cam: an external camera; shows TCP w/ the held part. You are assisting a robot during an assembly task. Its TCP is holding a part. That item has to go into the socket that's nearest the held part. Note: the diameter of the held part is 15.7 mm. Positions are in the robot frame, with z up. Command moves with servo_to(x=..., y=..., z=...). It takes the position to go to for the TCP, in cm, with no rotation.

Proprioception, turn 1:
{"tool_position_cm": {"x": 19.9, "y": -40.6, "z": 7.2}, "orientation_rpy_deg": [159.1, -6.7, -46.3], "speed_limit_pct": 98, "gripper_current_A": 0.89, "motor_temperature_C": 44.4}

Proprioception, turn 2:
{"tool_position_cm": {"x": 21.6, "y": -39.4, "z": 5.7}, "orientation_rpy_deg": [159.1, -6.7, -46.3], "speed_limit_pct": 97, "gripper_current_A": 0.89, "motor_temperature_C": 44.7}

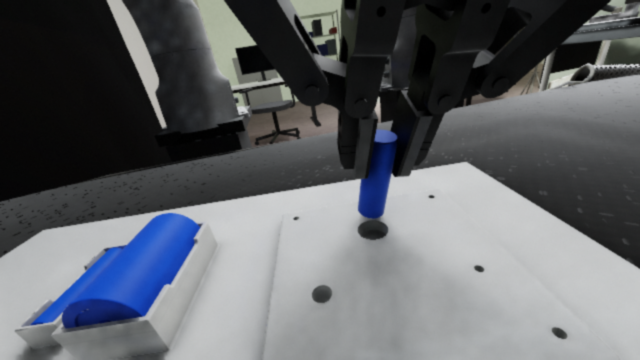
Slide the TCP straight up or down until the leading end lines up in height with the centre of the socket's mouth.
servo_to(x=21.6, y=-39.4, z=5.1)
